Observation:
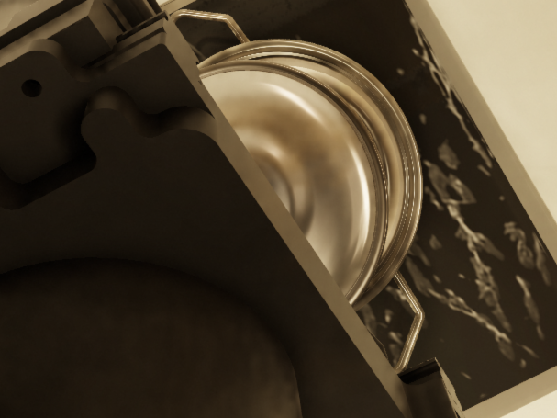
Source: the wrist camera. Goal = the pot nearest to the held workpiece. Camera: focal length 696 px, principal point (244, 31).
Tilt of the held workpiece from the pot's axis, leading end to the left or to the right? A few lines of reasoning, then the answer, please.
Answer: Leading end at (245, 200)
10 mm back along its center line: (236, 202)
If it were straight, that would be at (240, 201)
The difference has a component of 3.5 px to the left
At about 3.21 px/mm, that's 3.5 / 3.21 = 1.1 mm
Its rear end leans asin(1.1 / 10) = 6° that way, so its leading end points to the right
=> right
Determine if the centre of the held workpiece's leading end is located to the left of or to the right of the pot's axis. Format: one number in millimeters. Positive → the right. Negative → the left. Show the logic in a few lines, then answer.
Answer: Leading end at (245, 200), pot at (275, 179)
Gap along the axis ≈ 17.7 mm
Pushed straight on, it lands at (252, 199)
Its miss has a component of 23.1 px to the left
Scale that way ≈ 2.87 px/mm
Offset = 23.1 / 2.87 = 8.0 mm
=> -8.0
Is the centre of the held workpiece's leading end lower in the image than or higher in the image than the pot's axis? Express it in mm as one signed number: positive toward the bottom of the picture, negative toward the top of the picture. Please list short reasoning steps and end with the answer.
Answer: Leading end at (245, 200), pot at (275, 179)
Gap along the axis ≈ 17.7 mm
Pushed straight on, it lands at (252, 199)
Its miss has a component of 19.7 px toward the bottom of the picture
Scale that way ≈ 2.97 px/mm
Offset = 19.7 / 2.97 = 6.6 mm
=> 6.6
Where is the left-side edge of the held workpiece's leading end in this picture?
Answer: (114, 199)
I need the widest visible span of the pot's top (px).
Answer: 296 px
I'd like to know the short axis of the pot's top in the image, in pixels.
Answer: 284 px
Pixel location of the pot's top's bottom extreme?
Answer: (277, 334)
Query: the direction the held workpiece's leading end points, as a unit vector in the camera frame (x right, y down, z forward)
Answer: [0.25, 0.17, 0.95]
